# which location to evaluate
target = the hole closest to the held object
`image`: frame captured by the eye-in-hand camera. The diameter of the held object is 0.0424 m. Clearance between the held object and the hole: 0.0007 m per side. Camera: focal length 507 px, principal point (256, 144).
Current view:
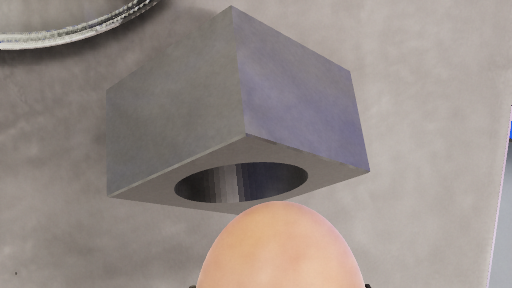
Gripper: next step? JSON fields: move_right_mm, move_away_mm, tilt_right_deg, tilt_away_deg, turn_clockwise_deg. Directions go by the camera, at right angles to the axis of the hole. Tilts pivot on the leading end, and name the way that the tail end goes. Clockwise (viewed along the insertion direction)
{"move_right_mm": -10.1, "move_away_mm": 30.6, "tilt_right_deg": 7, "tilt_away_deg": 0, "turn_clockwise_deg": 0}
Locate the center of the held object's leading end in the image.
(279, 202)
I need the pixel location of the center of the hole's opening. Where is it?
(241, 184)
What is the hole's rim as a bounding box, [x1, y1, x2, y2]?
[174, 162, 308, 203]
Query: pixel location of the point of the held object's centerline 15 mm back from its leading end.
(279, 261)
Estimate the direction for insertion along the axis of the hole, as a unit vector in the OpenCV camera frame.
[-0.11, -0.93, 0.35]
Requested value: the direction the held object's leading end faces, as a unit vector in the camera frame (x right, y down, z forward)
[0.00, -0.93, 0.36]
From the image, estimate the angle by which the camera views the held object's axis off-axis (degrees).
76
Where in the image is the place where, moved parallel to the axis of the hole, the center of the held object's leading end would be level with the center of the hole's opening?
(272, 149)
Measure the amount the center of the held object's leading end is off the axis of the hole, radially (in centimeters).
3.22
